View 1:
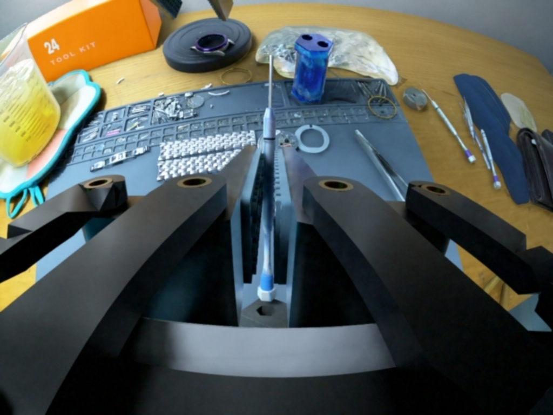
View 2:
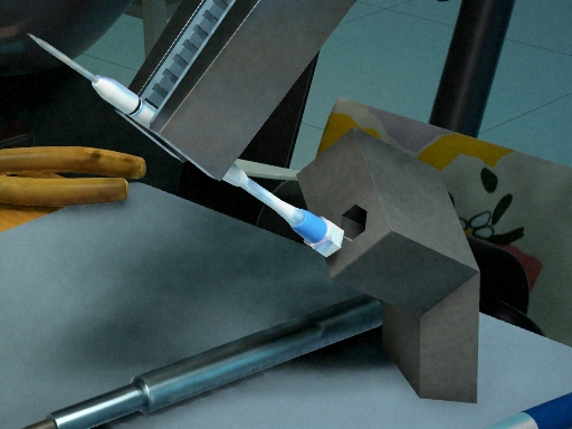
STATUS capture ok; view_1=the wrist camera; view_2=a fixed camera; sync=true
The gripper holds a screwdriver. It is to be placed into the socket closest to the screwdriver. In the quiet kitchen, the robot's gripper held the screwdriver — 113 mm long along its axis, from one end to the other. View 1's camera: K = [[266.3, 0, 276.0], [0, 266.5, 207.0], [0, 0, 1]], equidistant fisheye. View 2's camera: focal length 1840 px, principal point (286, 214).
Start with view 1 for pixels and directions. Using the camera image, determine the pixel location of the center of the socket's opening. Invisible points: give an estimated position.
(266, 310)
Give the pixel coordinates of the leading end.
(266, 296)
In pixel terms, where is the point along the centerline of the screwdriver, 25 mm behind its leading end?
(267, 254)
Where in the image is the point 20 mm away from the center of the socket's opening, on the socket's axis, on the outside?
(266, 275)
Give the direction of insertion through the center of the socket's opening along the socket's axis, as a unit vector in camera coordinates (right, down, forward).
[-0.03, 0.98, 0.21]
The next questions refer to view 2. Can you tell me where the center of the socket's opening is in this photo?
(353, 222)
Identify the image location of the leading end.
(330, 241)
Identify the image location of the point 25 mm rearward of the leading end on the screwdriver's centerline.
(271, 201)
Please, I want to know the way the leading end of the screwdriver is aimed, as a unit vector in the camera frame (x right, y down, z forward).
[0.61, 0.42, 0.67]
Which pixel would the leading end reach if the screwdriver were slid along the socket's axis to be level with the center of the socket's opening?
(341, 246)
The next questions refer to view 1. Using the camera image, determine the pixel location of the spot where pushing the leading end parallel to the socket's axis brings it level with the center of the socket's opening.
(266, 303)
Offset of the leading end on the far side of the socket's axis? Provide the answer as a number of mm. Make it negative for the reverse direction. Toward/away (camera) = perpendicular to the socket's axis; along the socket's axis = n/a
6.9
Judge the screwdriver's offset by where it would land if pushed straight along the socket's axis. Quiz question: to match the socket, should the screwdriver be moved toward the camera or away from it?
Toward it
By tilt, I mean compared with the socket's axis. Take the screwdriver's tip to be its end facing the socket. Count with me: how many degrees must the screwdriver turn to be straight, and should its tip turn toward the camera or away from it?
8 degrees, toward the camera.
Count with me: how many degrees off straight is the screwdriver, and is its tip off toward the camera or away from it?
8 degrees, away from the camera.
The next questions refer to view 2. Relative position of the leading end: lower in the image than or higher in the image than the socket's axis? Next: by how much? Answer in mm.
6.9 mm lower
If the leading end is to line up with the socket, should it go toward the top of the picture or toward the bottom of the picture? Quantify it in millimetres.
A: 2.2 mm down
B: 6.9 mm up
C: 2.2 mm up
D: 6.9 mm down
B
